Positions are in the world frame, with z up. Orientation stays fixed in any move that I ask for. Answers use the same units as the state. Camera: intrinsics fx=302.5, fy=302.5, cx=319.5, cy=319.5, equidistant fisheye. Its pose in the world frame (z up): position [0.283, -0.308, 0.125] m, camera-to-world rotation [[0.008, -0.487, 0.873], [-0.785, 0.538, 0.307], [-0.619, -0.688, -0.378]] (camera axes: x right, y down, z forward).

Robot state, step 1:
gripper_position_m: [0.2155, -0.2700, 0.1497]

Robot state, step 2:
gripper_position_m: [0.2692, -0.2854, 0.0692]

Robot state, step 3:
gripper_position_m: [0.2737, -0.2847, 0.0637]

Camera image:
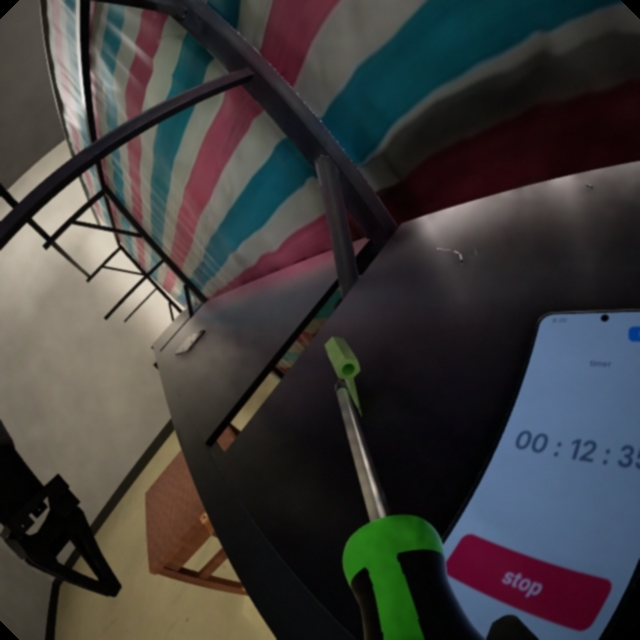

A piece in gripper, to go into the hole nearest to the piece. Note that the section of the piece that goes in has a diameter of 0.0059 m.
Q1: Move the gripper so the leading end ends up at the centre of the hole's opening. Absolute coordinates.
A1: [0.2773, -0.2923, 0.0649]
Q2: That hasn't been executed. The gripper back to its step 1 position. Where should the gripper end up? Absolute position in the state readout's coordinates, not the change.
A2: [0.2155, -0.2700, 0.1497]
